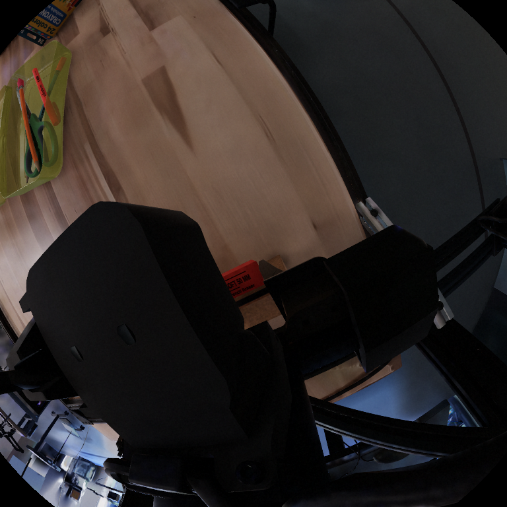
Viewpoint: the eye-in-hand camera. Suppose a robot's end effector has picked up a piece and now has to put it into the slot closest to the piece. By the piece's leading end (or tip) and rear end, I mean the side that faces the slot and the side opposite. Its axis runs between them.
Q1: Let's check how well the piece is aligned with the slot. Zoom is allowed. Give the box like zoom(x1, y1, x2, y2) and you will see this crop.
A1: zoom(210, 240, 310, 340)
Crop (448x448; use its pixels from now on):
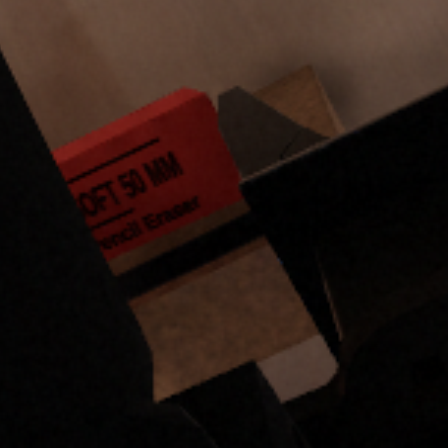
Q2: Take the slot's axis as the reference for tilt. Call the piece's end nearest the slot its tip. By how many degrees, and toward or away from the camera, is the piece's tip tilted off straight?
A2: 5 degrees, away from the camera.
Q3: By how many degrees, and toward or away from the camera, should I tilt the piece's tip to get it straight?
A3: 5 degrees, toward the camera.
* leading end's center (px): x=144, y=234
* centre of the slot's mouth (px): x=163, y=268
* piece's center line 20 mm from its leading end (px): x=87, y=142
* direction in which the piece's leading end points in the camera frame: [0.45, 0.83, 0.33]
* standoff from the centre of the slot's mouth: 7.4 mm
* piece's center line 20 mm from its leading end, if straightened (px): x=85, y=139
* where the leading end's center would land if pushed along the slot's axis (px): x=165, y=267
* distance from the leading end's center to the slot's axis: 0.3 mm
